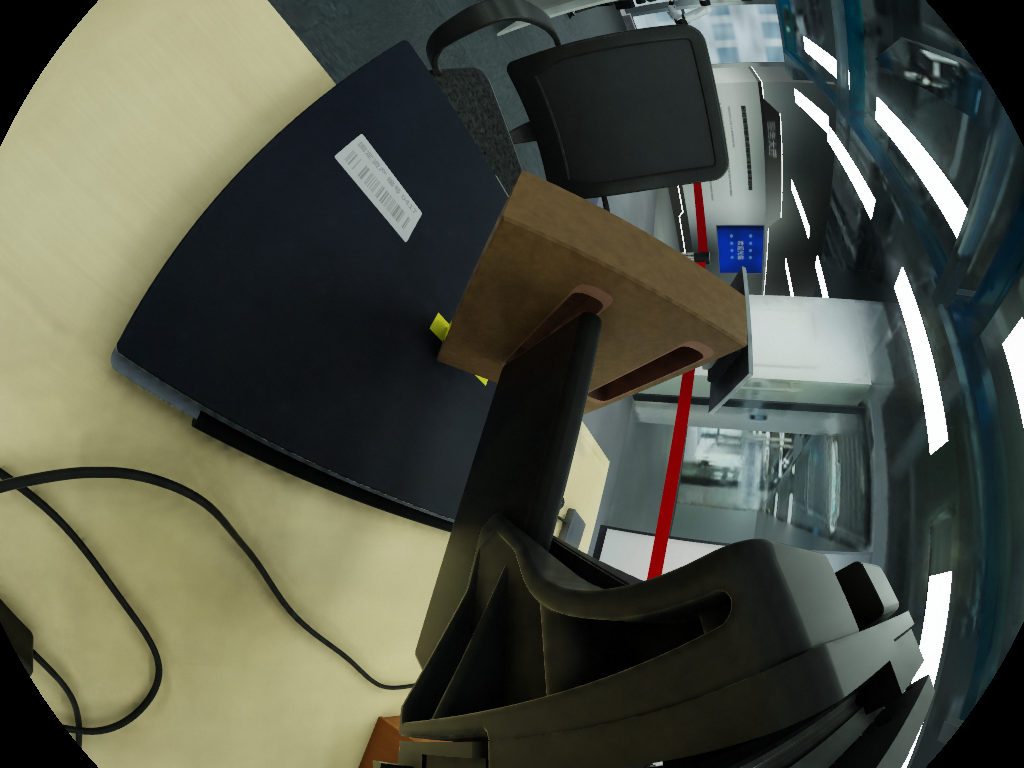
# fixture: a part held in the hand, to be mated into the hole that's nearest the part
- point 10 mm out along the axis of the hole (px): (540, 359)
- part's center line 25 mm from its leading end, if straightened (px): (532, 393)
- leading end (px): (545, 343)
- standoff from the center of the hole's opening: 1 mm
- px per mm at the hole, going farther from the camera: 1.0
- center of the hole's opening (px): (545, 339)
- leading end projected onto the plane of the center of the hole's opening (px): (545, 342)
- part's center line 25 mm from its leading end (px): (531, 393)
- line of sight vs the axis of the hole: 62°
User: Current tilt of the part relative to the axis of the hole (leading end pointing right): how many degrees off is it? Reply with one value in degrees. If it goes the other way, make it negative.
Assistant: 1
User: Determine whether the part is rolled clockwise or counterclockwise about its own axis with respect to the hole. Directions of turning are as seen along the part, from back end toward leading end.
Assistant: clockwise
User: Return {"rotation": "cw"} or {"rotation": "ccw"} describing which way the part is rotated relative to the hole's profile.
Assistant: {"rotation": "cw"}
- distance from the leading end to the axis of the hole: 3 mm
